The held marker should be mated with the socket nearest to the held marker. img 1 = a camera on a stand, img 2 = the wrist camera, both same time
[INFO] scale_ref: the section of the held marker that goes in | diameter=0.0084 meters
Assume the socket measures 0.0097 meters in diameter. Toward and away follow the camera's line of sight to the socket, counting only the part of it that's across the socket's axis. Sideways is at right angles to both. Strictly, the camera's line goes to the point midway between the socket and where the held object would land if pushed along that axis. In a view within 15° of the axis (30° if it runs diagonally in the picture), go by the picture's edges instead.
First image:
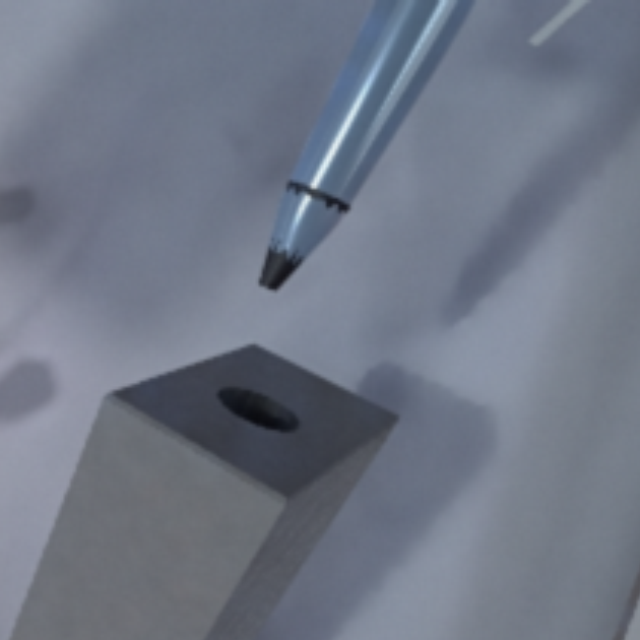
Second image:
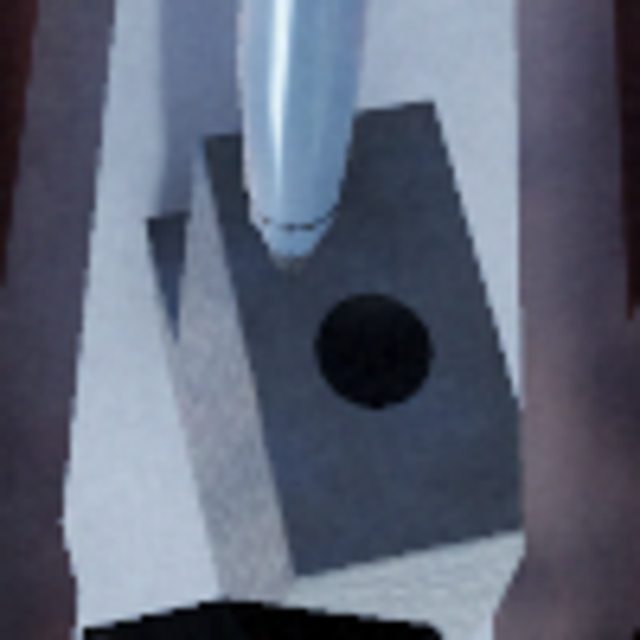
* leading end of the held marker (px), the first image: (267, 288)
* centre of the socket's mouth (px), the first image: (258, 408)
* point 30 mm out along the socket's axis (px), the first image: (413, 117)
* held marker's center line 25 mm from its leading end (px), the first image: (402, 42)
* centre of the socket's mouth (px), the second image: (373, 350)
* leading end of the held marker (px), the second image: (289, 261)
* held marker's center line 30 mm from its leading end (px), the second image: (303, 24)
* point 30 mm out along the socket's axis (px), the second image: (423, 211)
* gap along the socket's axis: 10.7 mm
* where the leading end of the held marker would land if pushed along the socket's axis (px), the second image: (279, 307)
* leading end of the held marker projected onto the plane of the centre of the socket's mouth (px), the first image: (225, 373)

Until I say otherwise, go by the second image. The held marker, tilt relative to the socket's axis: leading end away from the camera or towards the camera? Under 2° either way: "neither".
towards

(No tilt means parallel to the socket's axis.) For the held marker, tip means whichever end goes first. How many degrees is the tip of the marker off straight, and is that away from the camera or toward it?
10°, toward the camera

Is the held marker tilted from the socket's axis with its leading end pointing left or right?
right

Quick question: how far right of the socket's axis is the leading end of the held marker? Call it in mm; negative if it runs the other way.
-8.5

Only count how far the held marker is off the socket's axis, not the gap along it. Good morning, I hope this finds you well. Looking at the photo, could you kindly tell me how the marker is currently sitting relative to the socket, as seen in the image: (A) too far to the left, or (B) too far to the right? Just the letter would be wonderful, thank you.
A

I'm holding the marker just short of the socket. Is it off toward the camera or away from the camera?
It's off away from the camera.

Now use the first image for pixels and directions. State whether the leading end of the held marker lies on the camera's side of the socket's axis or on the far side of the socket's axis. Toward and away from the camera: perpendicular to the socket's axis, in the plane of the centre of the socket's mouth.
far side

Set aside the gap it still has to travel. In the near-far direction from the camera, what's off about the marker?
It's too far from the camera.
